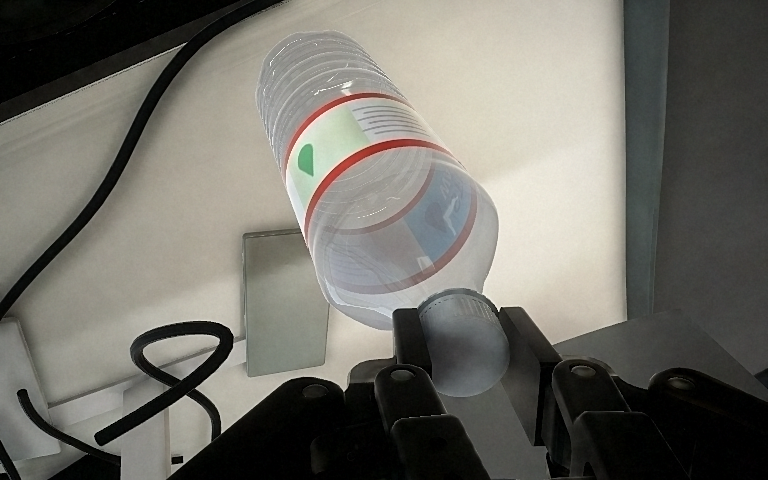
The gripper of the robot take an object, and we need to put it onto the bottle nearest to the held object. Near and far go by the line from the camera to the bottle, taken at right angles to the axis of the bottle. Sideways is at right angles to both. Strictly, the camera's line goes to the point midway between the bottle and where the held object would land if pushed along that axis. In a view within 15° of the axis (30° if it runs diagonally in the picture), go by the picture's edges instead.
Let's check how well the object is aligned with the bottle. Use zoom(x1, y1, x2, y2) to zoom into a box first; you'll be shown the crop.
zoom(390, 270, 550, 430)
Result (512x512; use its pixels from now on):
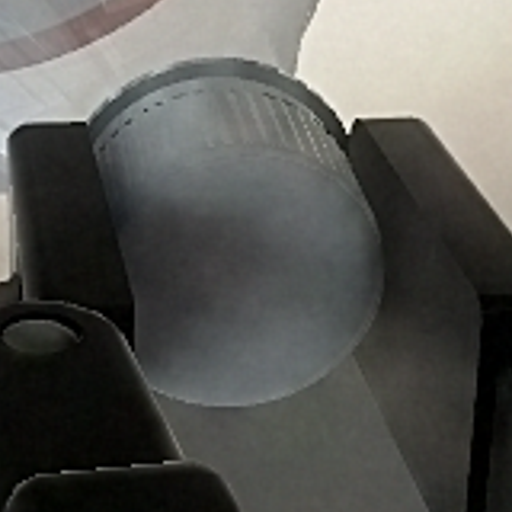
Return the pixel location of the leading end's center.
(207, 189)
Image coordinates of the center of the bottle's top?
(182, 147)
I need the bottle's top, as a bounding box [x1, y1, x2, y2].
[66, 52, 296, 237]
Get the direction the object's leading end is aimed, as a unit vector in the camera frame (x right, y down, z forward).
[-0.04, -0.36, 0.93]
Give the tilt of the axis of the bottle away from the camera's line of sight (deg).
51
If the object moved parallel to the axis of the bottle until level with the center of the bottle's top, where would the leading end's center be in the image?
(183, 146)
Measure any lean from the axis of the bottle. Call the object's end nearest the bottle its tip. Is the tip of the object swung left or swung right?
It's swung right.
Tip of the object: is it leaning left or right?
Right.
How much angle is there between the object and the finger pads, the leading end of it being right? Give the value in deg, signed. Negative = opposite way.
0
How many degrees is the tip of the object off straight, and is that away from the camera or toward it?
22°, away from the camera
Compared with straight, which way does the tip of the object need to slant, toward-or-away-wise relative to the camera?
Toward the camera
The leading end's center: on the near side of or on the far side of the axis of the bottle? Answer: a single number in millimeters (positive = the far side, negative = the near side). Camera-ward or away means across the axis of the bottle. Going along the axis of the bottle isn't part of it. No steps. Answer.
0
